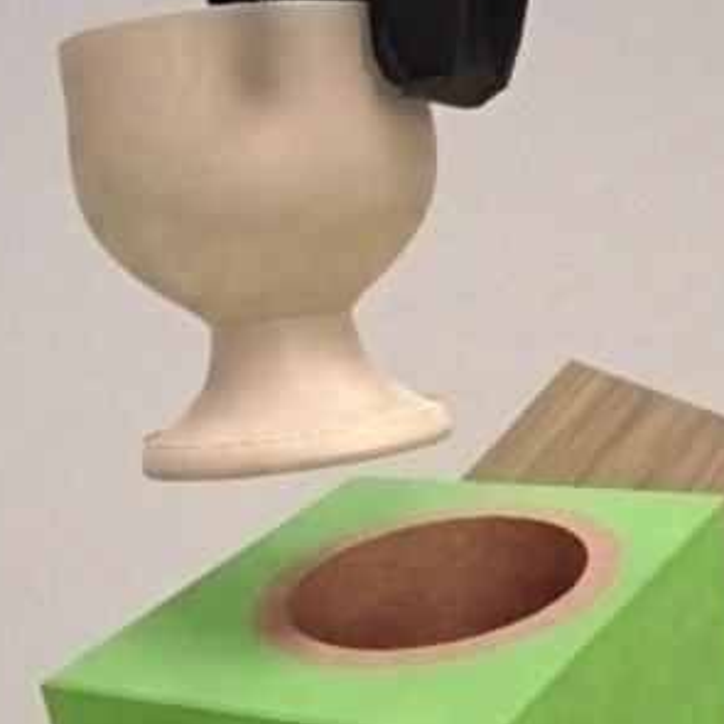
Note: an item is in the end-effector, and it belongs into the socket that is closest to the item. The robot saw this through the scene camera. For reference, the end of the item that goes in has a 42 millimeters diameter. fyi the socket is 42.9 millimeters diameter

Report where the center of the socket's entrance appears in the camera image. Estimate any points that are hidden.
(437, 577)
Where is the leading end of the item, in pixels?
(300, 452)
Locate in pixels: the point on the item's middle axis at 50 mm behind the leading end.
(248, 83)
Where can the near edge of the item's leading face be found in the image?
(300, 471)
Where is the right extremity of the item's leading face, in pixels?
(452, 431)
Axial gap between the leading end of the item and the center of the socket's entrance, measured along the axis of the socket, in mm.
21 mm
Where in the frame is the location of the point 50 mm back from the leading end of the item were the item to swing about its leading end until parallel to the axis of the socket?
(221, 85)
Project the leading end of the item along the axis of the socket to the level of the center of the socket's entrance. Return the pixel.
(330, 590)
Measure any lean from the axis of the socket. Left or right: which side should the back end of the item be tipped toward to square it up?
Left
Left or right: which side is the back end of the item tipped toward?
Right
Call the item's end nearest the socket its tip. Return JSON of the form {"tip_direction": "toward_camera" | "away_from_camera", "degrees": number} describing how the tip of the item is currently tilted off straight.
{"tip_direction": "toward_camera", "degrees": 11.4}
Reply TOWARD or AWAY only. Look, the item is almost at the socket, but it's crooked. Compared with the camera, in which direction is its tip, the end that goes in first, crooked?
TOWARD
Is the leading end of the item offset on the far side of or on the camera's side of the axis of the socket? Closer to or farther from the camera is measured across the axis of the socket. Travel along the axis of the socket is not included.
Far side
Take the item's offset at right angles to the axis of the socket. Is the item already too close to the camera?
No
